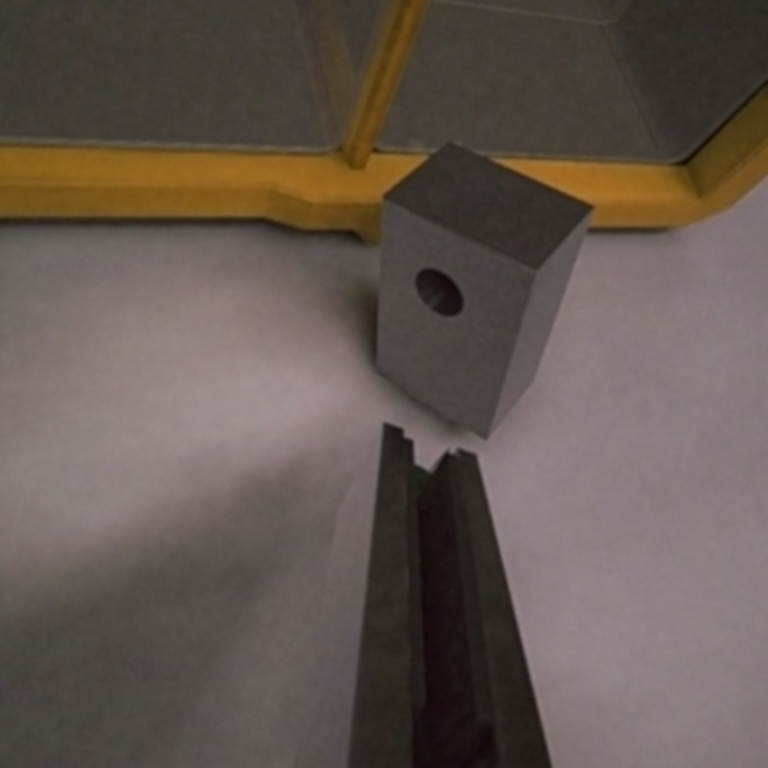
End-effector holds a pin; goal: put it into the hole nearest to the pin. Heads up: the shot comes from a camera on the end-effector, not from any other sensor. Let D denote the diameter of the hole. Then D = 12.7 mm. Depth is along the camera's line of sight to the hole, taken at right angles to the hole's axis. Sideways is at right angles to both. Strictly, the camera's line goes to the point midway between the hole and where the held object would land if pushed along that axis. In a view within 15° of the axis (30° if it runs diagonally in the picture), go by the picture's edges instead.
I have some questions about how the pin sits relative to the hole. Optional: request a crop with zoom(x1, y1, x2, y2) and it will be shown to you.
zoom(320, 250, 700, 630)
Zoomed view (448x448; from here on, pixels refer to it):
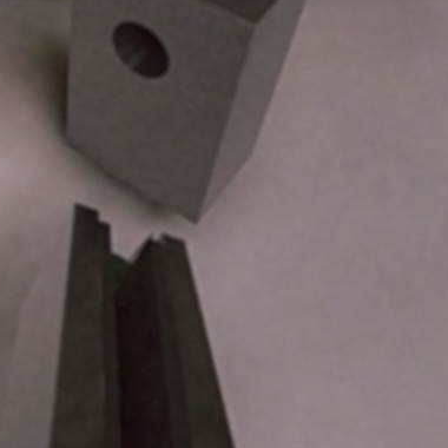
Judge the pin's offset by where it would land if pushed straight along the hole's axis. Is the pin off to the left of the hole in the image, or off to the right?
It's off to the right.
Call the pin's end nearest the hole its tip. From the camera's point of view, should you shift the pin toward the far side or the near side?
The near side
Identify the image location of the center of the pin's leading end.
(154,232)
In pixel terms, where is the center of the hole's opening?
(140,50)
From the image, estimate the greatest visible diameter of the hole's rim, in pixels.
69 px
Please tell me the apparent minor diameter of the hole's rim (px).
43 px
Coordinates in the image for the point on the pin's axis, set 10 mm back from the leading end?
(121,272)
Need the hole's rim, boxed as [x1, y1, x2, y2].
[112, 20, 169, 79]
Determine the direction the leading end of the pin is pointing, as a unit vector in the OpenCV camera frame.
[0.61, -0.63, 0.48]
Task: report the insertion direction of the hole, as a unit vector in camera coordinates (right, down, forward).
[0.60, -0.63, 0.49]
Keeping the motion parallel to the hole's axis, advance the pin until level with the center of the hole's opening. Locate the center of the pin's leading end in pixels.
(218,153)
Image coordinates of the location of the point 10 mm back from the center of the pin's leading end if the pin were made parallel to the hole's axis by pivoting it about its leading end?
(121,272)
